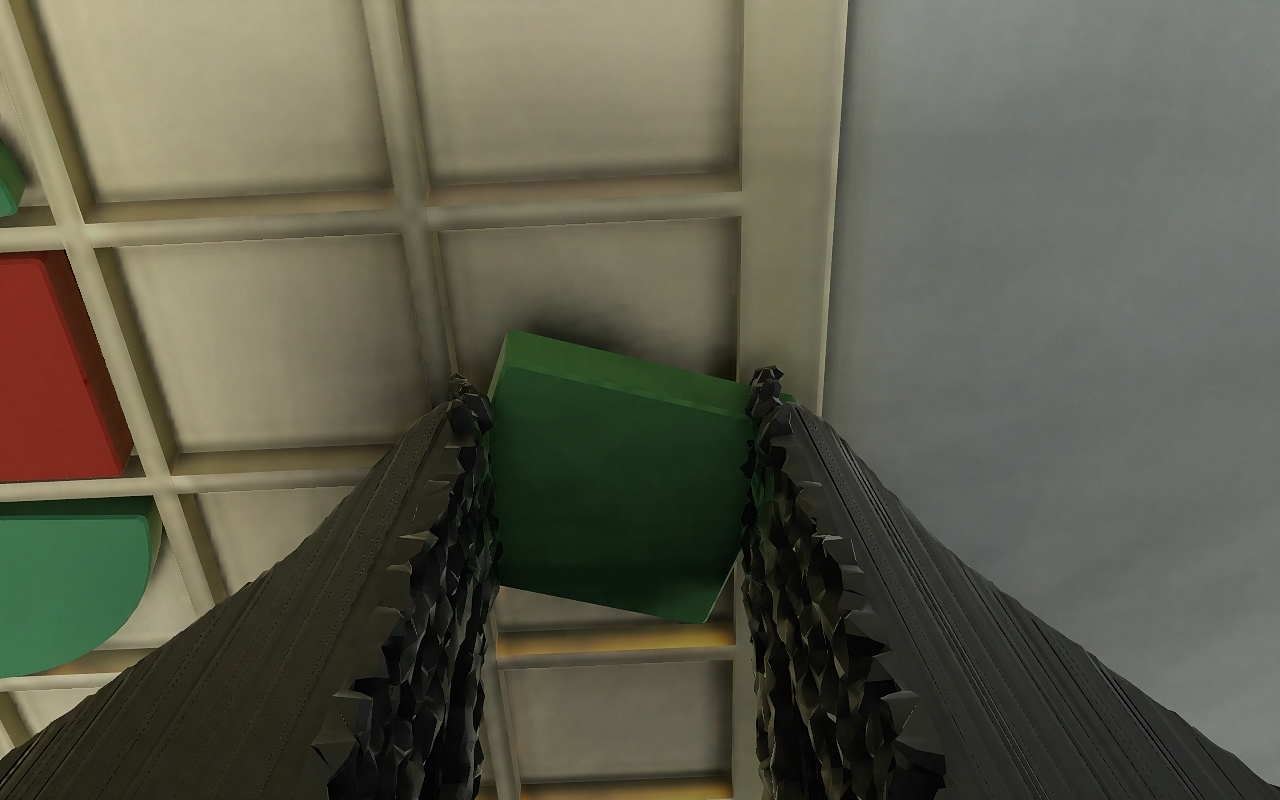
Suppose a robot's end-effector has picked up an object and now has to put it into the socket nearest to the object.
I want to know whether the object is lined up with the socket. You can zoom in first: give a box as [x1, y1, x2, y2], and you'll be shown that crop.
[230, 40, 860, 670]
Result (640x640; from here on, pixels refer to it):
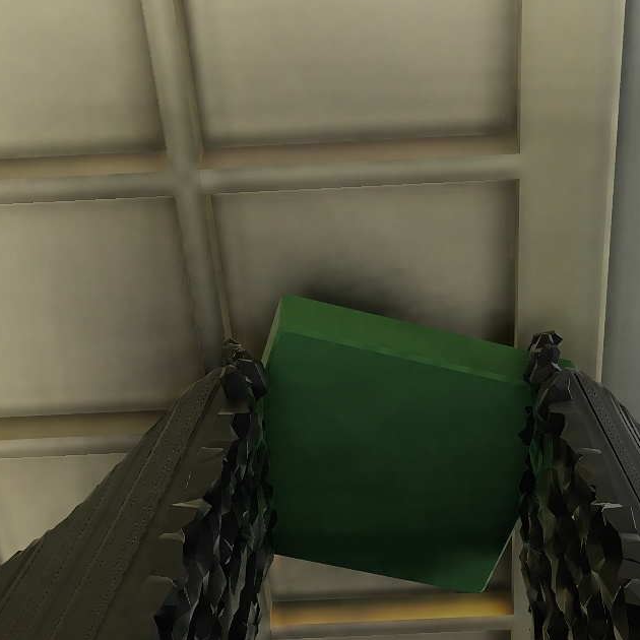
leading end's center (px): (389,436)
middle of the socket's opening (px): (369,312)
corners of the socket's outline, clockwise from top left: (199,191), (520,177), (518,418), (238,429)
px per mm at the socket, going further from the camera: 8.6
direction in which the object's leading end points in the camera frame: [-0.02, -0.63, 0.78]
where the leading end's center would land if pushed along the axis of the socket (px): (389,363)
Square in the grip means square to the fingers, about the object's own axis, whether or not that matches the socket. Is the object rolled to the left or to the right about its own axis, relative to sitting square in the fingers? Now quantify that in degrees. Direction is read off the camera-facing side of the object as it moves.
16 degrees right
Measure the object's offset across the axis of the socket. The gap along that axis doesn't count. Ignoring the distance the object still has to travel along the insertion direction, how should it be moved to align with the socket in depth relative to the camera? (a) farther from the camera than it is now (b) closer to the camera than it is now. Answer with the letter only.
b
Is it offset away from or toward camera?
Away
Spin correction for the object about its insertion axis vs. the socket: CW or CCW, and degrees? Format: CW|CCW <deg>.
CCW 20
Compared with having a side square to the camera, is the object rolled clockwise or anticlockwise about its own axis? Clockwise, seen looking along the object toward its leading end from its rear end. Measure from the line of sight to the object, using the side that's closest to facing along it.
clockwise
